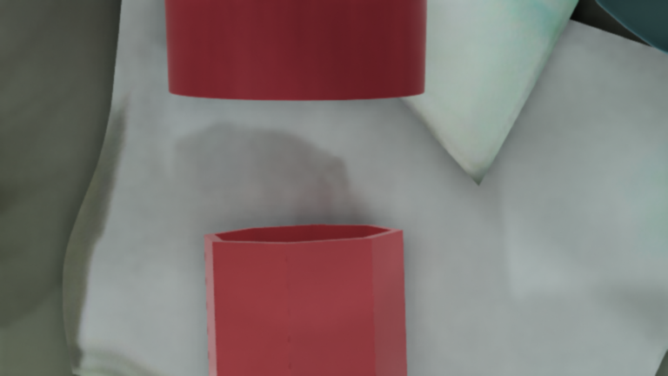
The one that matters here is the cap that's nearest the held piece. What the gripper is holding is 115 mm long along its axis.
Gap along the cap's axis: 2.0 cm

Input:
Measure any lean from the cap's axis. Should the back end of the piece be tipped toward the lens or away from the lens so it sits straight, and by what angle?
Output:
Away from the lens, 12°
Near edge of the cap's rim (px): x=298, y=99
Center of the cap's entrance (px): x=298, y=90
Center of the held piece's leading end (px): x=302, y=232
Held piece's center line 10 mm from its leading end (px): x=304, y=302
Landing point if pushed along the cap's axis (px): x=300, y=90
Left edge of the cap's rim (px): x=178, y=90

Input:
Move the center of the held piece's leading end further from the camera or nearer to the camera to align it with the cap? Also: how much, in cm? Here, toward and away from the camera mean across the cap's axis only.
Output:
0.0 cm

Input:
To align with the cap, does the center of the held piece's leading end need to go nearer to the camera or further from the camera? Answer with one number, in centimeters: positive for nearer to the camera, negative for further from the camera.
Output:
0.0
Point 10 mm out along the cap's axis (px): x=299, y=163

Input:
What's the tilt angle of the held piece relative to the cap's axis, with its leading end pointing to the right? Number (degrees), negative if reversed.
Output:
-1

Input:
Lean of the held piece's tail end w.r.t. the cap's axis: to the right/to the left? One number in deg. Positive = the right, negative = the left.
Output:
1
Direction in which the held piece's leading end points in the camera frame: [-0.03, -1.00, -0.02]
